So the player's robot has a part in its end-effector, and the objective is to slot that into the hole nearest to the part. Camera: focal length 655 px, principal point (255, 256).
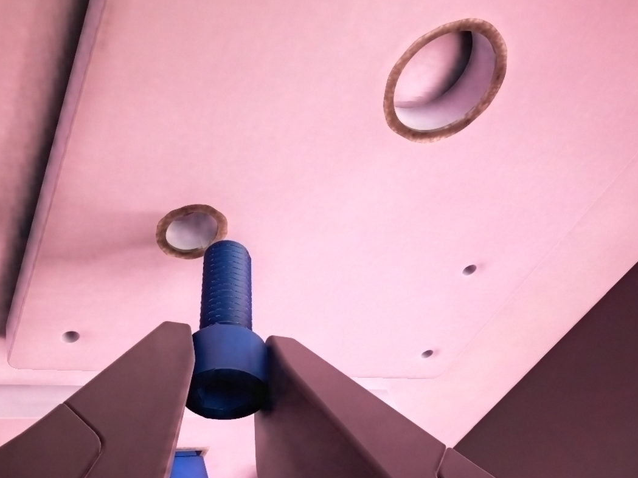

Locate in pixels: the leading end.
(227, 257)
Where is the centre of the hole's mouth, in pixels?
(192, 232)
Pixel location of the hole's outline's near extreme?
(185, 213)
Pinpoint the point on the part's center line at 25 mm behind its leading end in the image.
(224, 378)
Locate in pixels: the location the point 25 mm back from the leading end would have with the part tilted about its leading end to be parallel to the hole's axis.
(271, 376)
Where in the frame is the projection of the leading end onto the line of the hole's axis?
(201, 261)
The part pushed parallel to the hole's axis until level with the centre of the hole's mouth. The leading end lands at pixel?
(216, 229)
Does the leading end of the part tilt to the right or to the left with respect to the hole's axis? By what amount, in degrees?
right, 15.0°
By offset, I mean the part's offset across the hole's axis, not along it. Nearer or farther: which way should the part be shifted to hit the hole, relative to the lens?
Nearer
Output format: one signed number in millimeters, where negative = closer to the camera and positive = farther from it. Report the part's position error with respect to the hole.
1
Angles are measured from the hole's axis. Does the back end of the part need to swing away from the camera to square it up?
Yes
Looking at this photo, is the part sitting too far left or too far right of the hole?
It's sitting too far right.
